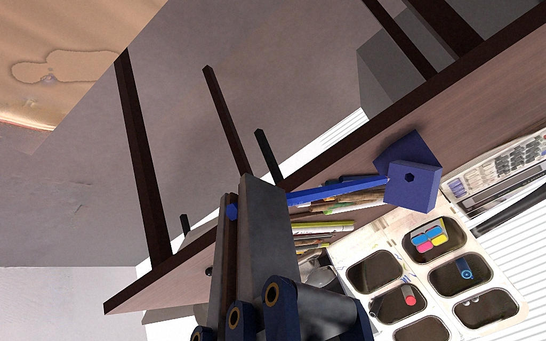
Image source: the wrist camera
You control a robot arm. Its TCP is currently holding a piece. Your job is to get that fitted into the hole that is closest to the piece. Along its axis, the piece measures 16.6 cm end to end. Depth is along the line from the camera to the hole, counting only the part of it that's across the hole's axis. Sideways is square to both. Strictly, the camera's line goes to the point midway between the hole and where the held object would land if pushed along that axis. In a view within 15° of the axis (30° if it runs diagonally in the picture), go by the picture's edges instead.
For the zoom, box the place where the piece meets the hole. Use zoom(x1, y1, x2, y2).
zoom(350, 130, 450, 230)
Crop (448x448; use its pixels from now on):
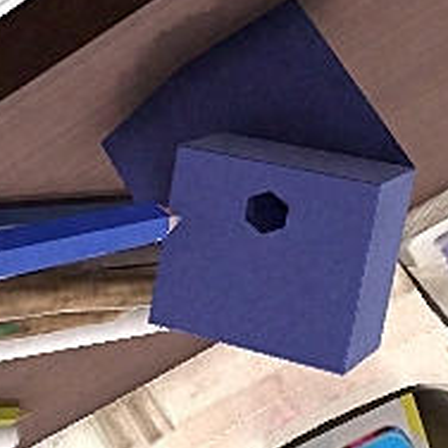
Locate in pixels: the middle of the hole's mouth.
(266, 212)
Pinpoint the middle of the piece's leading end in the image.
(177, 216)
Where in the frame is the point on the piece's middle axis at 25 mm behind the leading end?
(117, 229)
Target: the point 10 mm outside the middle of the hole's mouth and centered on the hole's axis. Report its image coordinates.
(249, 219)
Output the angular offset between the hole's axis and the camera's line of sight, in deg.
19
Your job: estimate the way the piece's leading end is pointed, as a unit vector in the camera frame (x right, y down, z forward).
[0.65, -0.07, 0.76]
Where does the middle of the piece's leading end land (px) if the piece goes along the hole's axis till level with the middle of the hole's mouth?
(237, 194)
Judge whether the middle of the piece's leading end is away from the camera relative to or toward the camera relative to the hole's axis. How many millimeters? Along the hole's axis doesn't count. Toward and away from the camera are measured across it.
3.6 mm away
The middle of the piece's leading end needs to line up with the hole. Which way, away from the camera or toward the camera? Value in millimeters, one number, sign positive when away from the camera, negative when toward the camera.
-3.6
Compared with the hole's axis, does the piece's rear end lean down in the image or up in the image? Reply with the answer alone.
up
